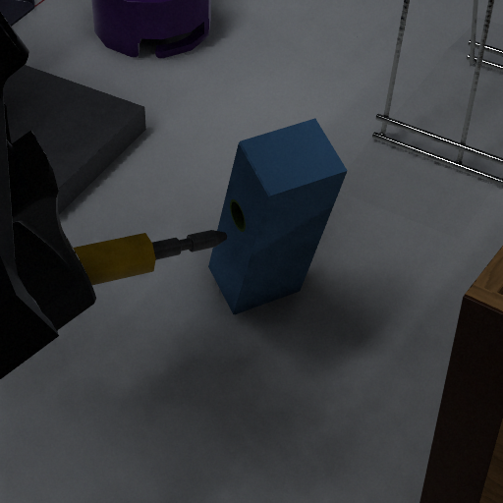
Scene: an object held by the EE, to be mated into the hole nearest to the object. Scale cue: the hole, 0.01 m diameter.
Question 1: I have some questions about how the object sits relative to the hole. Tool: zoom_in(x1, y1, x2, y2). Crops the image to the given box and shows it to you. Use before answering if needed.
zoom_in(130, 140, 280, 290)
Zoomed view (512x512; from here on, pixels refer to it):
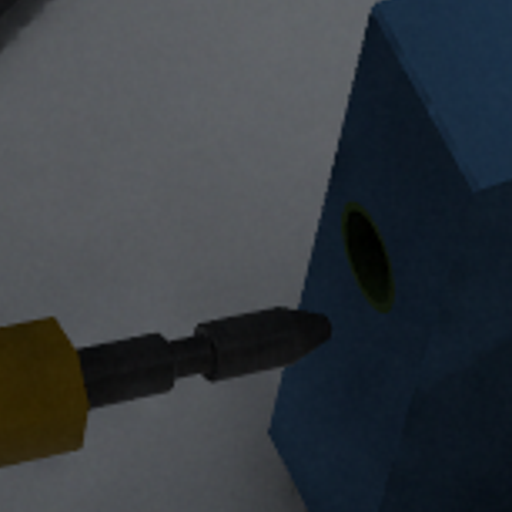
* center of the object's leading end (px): [327, 326]
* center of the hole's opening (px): [367, 257]
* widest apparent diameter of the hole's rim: 98 px
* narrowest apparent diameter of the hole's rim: 34 px
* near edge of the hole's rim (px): [384, 251]
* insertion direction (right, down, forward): [0.89, -0.30, 0.35]
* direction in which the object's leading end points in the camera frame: [0.87, -0.19, 0.45]
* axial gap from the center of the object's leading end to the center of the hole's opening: 8.7 mm
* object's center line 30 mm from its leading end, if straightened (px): [52, 419]
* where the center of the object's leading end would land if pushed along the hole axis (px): [404, 300]
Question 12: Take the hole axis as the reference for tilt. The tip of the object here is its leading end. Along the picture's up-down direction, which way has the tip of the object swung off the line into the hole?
Downward
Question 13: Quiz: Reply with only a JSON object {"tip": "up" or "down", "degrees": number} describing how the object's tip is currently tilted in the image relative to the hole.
{"tip": "down", "degrees": 5.9}
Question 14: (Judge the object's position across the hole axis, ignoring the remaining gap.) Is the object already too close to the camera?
Yes
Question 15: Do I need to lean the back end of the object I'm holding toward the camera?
No.
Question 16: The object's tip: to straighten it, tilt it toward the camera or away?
Toward, by 6.6°.
